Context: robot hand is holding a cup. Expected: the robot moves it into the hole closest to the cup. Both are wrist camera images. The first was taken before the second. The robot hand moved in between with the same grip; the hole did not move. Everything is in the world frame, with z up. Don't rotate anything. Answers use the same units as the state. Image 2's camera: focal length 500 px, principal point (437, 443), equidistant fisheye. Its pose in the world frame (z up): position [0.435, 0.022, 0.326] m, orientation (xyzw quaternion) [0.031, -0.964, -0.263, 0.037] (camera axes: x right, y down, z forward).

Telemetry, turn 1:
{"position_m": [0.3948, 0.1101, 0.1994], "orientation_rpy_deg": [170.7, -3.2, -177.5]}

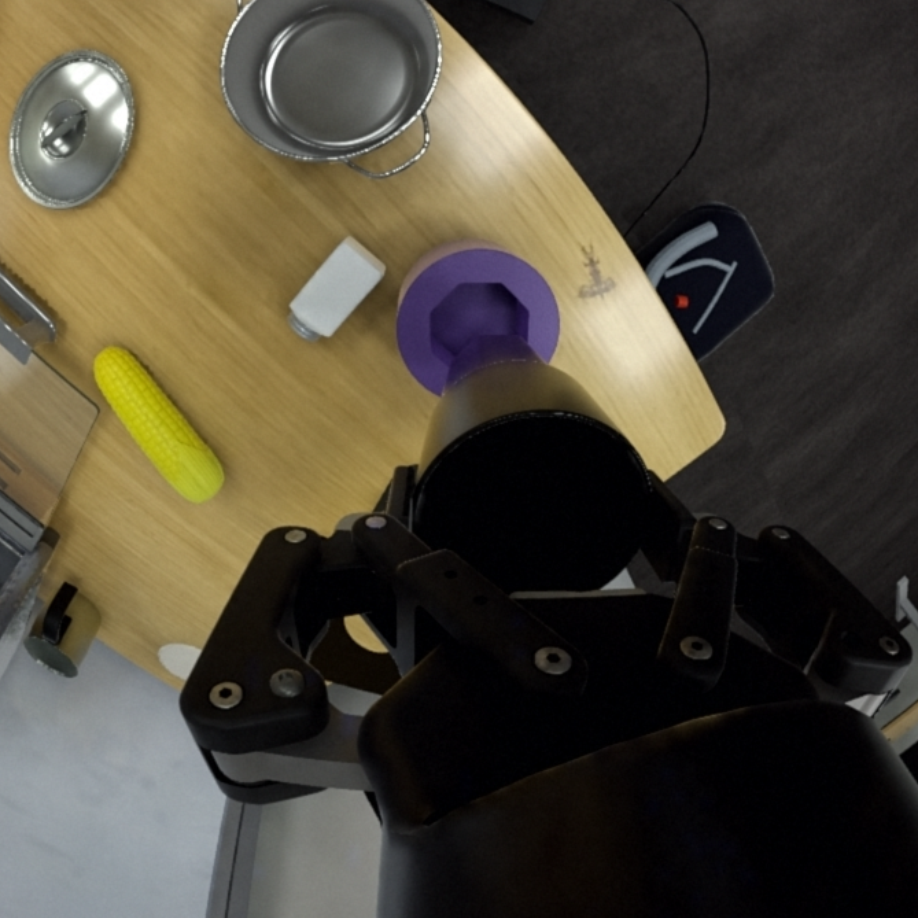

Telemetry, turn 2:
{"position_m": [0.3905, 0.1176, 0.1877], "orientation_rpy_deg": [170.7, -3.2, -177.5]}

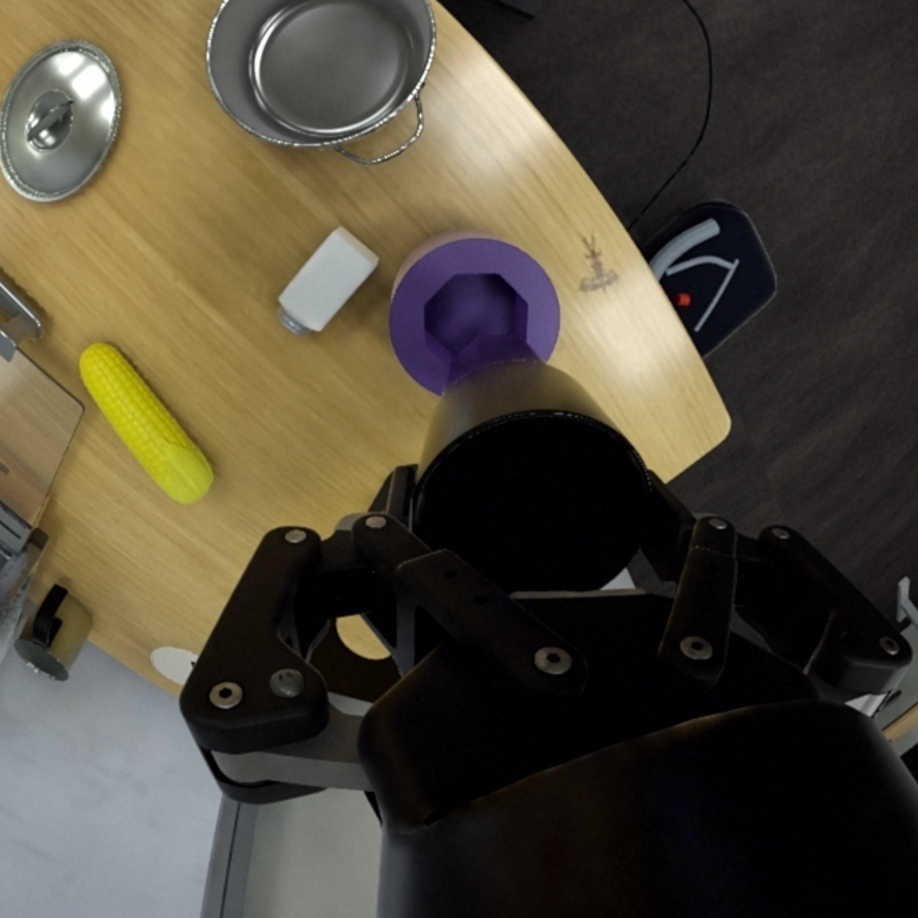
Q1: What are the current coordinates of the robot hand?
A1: [0.3905, 0.1176, 0.1877]
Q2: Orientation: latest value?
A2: [170.7, -3.2, -177.5]
